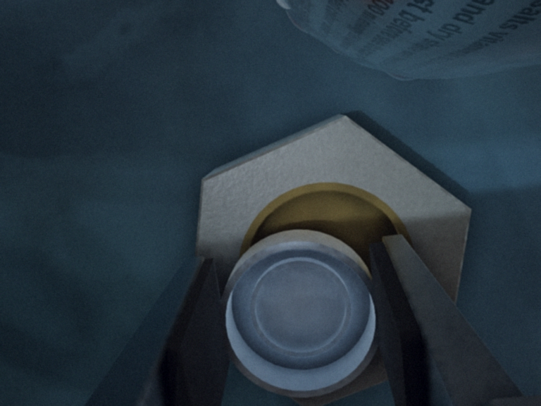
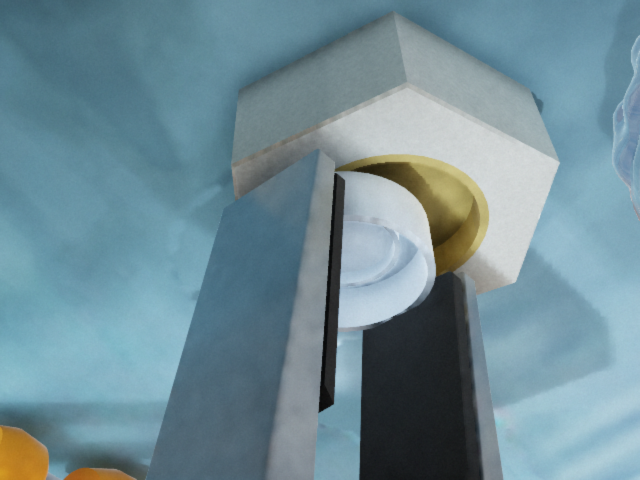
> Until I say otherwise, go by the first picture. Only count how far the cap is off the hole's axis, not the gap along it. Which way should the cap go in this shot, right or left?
It should go right.

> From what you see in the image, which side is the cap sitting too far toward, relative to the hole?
The left

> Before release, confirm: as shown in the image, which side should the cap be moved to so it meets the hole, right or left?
Right

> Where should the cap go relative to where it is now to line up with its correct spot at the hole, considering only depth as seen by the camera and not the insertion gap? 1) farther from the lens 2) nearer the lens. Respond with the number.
2
